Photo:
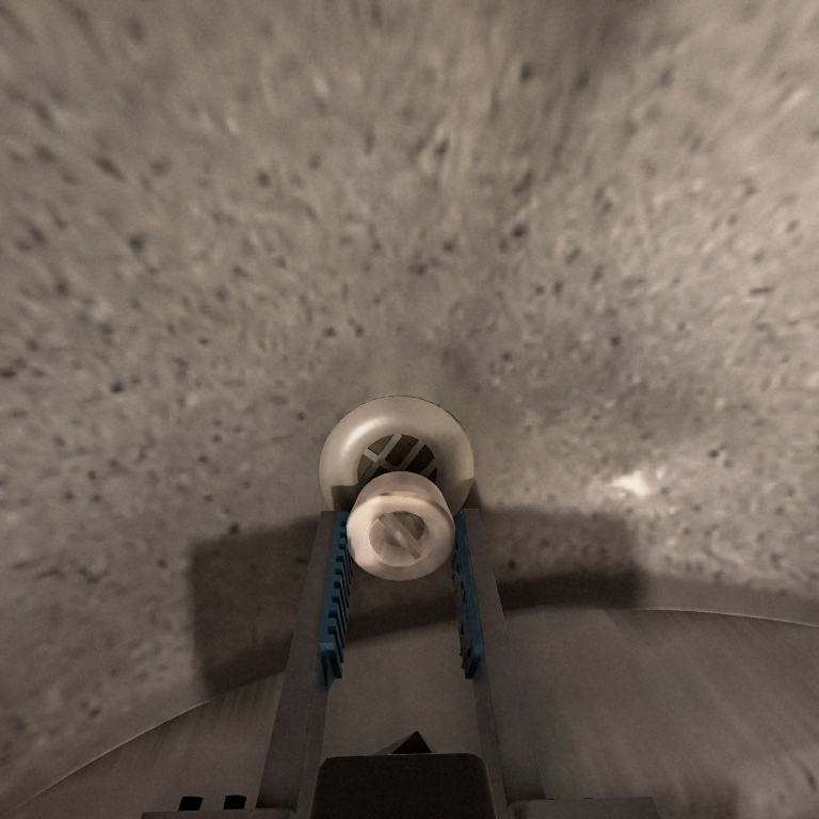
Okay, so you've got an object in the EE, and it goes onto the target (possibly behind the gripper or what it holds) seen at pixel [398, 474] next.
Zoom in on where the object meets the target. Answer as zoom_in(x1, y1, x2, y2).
zoom_in(250, 340, 570, 660)
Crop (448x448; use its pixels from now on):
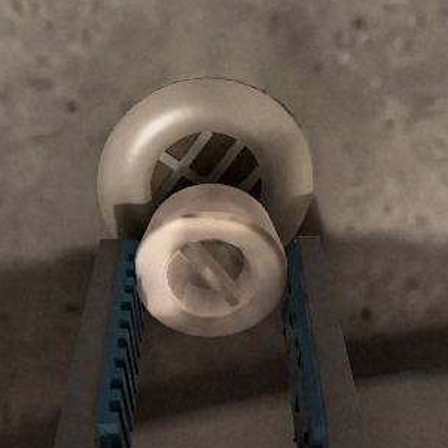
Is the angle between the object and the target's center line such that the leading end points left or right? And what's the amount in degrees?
Right, 6 degrees
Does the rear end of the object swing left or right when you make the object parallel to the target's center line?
Right
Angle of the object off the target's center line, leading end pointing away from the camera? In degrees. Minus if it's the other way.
-9
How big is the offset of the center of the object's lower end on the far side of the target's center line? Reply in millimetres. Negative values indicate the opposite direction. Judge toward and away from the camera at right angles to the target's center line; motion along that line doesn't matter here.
10.4
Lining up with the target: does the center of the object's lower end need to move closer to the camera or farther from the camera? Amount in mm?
Closer, 10.4 mm
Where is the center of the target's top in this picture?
(207, 187)
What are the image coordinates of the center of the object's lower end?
(210, 236)
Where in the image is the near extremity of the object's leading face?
(200, 182)
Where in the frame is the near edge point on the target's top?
(190, 88)
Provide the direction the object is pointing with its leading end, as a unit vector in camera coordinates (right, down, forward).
[-0.02, -0.36, 0.93]
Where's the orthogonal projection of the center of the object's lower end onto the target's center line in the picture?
(209, 197)
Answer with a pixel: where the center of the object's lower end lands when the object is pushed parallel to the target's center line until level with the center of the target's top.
(208, 224)
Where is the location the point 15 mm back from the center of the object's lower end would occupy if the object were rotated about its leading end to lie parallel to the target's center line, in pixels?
(215, 265)
